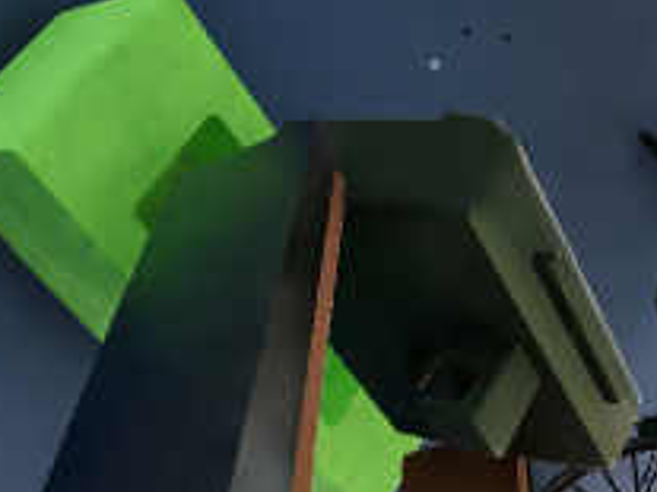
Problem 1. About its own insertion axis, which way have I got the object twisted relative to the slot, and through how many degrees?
Clockwise, through 3 degrees.
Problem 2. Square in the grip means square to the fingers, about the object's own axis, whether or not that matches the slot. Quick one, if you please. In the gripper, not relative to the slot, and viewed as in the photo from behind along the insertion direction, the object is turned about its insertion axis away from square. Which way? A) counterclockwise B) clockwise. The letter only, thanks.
B
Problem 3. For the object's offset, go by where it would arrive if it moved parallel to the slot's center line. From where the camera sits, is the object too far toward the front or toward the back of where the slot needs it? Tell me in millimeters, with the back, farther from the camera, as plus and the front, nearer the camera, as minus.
-3.0 mm
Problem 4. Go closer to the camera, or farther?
Farther.
